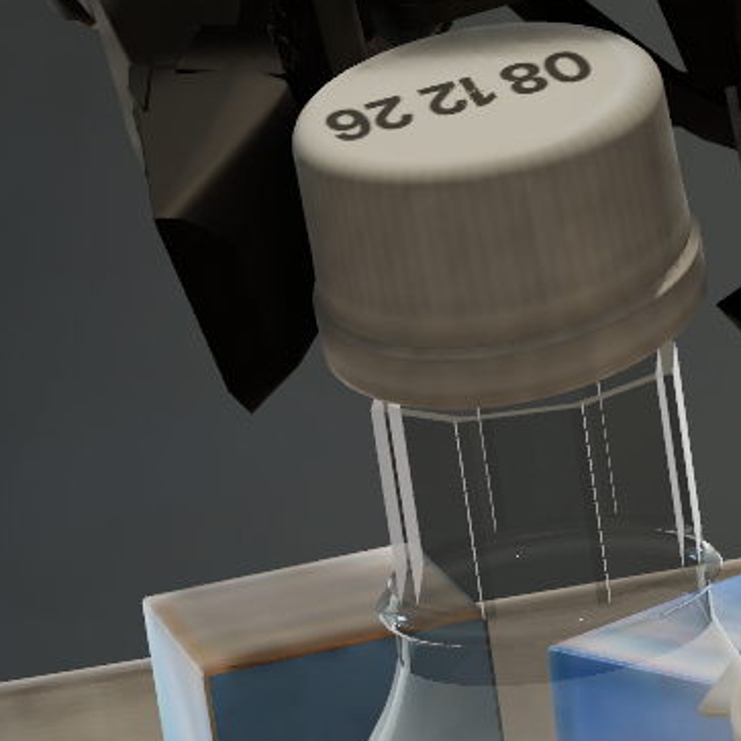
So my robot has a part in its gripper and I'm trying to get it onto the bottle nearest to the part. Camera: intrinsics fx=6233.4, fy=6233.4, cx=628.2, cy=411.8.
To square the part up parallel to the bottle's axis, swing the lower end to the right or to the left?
Left

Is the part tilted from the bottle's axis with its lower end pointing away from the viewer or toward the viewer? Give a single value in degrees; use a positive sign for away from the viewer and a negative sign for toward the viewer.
+11
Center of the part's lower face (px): [516, 324]
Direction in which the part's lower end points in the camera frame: [0.16, 0.89, 0.44]
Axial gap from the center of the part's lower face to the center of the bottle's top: 4.8 mm
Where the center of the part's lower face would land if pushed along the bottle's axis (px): [524, 380]
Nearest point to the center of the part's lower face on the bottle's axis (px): [516, 319]
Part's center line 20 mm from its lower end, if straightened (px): [482, 87]
